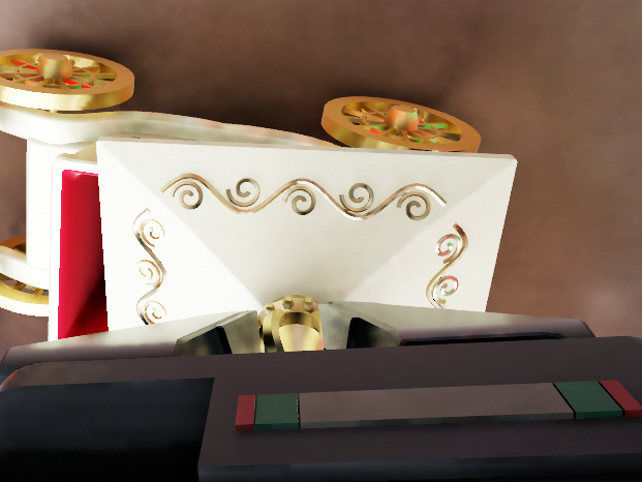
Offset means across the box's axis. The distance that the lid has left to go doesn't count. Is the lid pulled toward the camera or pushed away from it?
pulled
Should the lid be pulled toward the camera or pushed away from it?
pushed
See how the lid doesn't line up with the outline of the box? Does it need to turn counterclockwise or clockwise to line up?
clockwise
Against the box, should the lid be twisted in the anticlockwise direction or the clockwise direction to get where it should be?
clockwise
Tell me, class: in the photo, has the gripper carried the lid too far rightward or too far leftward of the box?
It has carried it too far rightward.
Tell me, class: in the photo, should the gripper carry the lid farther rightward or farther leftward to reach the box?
It should carry it farther leftward.
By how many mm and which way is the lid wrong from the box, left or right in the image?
26.0 mm right
